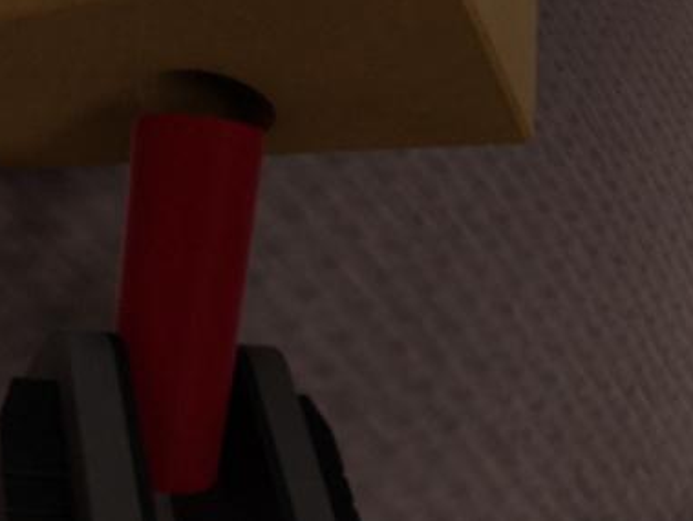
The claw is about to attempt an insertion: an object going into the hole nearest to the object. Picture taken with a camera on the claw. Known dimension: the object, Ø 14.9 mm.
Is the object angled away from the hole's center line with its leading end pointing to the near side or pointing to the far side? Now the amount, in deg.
15° to the near side
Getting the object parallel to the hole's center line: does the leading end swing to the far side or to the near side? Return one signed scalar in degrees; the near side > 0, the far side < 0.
-15
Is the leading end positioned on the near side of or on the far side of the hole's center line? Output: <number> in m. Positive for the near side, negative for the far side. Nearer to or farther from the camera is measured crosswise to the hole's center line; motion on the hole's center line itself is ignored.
0.0023
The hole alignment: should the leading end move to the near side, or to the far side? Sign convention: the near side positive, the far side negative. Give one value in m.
-0.0023
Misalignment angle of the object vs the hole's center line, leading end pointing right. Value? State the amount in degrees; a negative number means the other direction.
-6
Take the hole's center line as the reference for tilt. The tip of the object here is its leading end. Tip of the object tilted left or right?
Left
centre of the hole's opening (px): (206, 106)
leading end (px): (199, 127)
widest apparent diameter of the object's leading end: 131 px
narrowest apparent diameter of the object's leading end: 23 px
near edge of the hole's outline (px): (214, 72)
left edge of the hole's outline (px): (137, 90)
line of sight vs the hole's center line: 63°
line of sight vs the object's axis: 80°
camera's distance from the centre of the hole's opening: 10.4 cm
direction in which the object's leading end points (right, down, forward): [0.12, -0.99, 0.05]
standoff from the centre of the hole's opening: 0.0040 m
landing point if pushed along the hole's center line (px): (206, 97)
